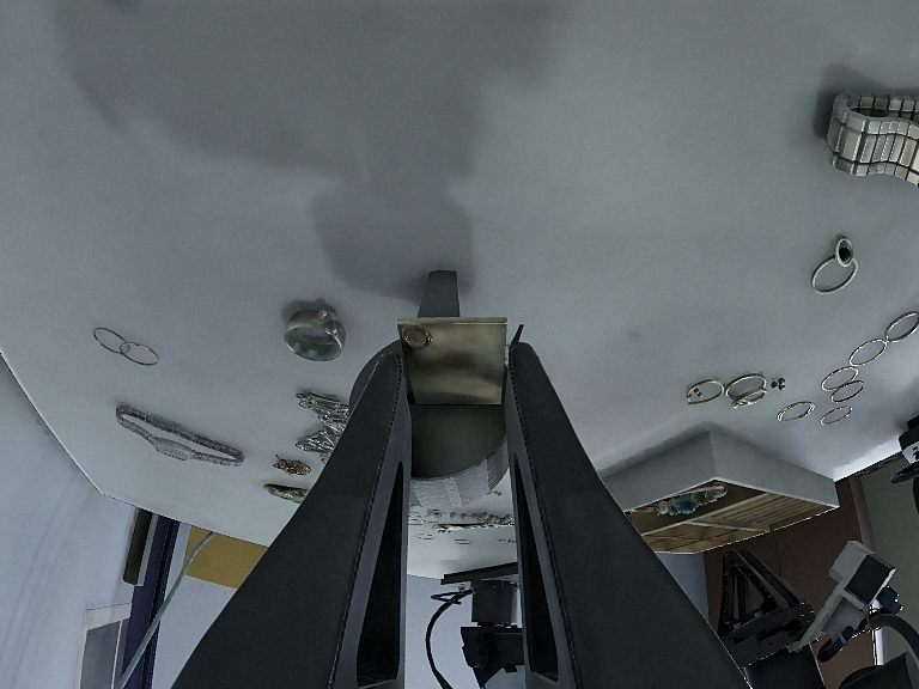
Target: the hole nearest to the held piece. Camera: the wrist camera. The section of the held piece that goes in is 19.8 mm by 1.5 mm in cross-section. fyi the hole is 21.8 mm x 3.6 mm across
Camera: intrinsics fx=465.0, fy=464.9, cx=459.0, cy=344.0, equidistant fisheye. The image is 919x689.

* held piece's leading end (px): (458, 402)
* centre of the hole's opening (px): (430, 398)
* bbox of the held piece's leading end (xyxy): [416, 399, 500, 405]
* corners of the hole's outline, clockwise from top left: (385, 391), (479, 391), (478, 405), (383, 404)
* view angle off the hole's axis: 30 degrees
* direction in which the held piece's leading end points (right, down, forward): [0.09, 0.57, 0.81]
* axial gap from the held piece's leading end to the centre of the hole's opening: 1 mm
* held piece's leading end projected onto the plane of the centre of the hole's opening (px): (458, 405)

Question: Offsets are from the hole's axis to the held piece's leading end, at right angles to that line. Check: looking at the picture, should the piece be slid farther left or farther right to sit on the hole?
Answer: Farther left

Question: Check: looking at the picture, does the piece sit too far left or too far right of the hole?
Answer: Too far right

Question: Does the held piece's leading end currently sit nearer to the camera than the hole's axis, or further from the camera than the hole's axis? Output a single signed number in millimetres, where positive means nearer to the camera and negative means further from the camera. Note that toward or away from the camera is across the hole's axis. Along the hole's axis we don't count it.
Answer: 3

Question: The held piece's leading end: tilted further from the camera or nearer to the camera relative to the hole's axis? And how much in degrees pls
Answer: 1 degree further

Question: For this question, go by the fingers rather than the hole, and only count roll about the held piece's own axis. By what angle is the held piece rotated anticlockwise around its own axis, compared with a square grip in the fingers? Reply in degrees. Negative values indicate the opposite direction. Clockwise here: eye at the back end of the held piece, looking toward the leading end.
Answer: -2

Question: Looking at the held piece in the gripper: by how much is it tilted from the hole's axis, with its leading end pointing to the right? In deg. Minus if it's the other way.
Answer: 0
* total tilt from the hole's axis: 1 degree
